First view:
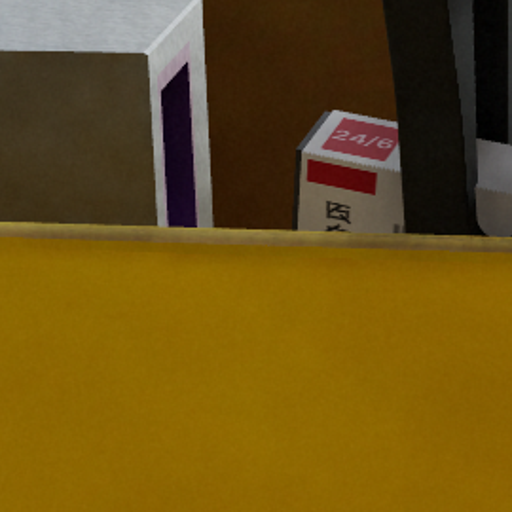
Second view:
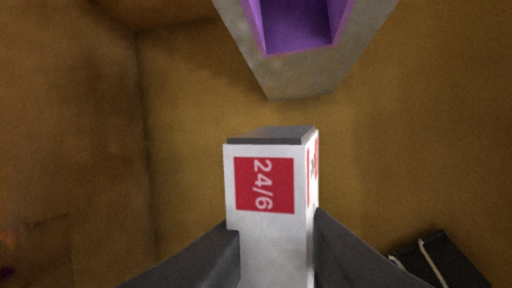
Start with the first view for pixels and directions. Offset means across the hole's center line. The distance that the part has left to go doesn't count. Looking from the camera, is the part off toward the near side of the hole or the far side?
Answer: Near side
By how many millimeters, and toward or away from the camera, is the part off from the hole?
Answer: 5 mm toward the camera.
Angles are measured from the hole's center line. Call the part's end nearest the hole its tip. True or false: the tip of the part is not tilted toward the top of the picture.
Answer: False
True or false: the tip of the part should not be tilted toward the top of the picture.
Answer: True
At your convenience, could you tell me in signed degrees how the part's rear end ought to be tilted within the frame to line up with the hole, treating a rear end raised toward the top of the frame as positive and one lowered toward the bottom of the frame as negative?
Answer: +10°
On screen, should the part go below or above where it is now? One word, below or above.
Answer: above
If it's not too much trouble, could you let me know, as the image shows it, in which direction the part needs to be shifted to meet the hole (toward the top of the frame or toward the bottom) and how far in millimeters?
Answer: Toward the top of the frame, 6 mm
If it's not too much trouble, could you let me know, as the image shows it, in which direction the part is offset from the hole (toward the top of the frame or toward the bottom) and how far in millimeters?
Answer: Toward the bottom of the frame, 6 mm
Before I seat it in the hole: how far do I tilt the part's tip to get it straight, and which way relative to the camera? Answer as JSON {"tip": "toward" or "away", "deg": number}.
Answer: {"tip": "toward", "deg": 3}
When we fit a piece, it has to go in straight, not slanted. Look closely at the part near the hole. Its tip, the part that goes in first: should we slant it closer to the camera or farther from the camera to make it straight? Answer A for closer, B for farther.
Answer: A
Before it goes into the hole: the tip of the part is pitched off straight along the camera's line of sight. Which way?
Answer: Away from the lens
